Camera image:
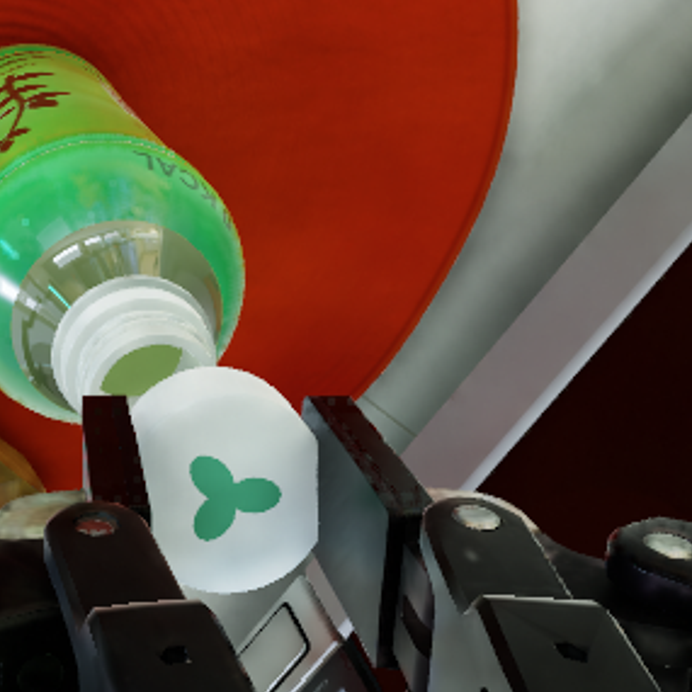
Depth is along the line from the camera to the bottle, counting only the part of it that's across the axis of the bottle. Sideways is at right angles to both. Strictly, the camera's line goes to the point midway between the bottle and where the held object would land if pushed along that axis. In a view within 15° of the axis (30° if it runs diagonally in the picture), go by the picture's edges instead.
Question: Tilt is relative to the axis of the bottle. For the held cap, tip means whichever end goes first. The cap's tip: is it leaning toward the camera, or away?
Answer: away
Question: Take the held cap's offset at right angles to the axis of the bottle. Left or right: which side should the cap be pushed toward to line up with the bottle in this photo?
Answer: left
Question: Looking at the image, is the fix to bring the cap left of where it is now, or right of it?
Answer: The fix is to bring it left.
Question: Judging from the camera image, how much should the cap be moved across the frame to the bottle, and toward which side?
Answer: 3.6 mm toward the left
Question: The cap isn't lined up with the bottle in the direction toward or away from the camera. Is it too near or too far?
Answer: Too near
